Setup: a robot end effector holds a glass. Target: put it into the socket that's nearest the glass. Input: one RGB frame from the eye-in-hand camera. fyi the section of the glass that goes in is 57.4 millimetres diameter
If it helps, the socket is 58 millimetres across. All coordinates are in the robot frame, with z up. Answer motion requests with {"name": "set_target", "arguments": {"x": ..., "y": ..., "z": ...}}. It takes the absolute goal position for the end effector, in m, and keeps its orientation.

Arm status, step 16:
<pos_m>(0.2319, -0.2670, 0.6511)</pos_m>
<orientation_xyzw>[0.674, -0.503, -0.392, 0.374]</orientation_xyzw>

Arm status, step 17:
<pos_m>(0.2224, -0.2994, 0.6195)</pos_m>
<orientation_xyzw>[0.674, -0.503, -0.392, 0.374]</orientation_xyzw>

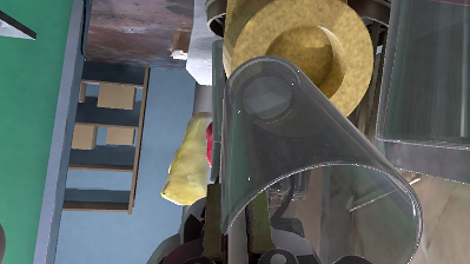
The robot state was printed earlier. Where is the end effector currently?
(0.2224, -0.2994, 0.6195)
